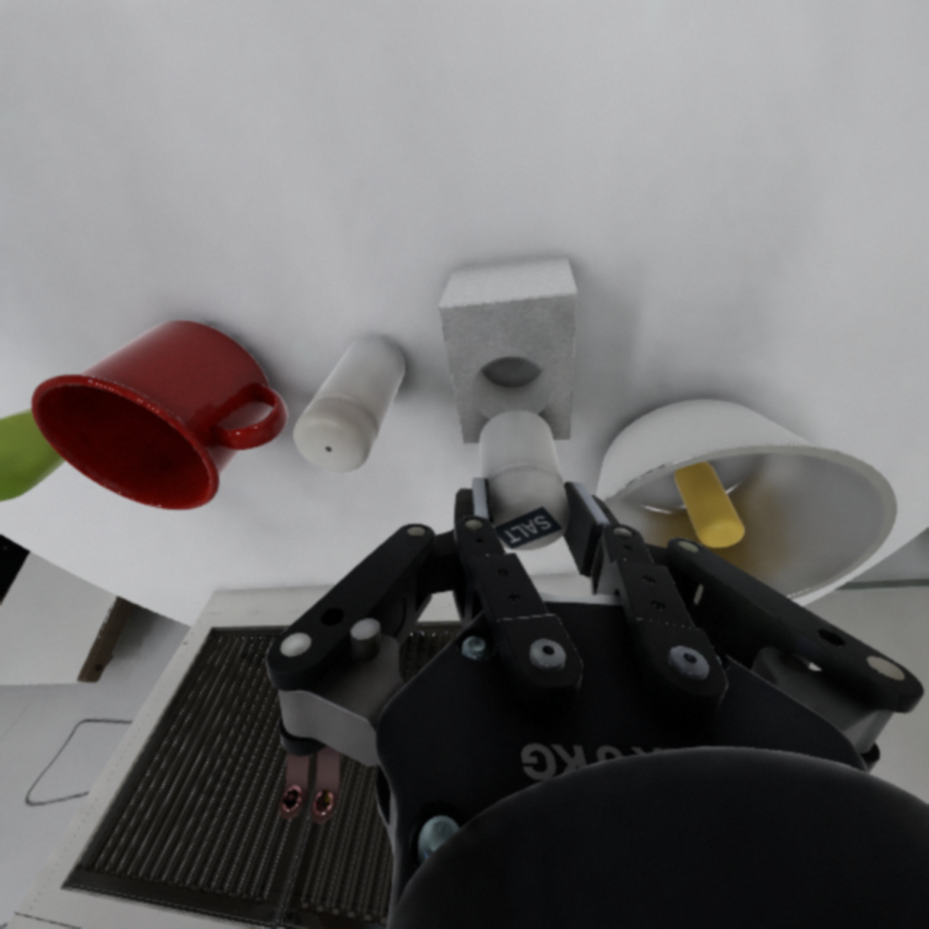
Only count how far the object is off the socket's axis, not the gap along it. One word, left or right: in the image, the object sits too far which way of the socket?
right

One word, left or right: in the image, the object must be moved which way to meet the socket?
left

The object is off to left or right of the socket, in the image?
Right

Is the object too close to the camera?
No.

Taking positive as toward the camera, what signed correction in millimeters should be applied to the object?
+23.2 mm

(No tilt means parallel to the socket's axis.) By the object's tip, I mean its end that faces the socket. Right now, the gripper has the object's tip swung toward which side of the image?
Left

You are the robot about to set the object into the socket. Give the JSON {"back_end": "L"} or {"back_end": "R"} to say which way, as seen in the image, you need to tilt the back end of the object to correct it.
{"back_end": "L"}
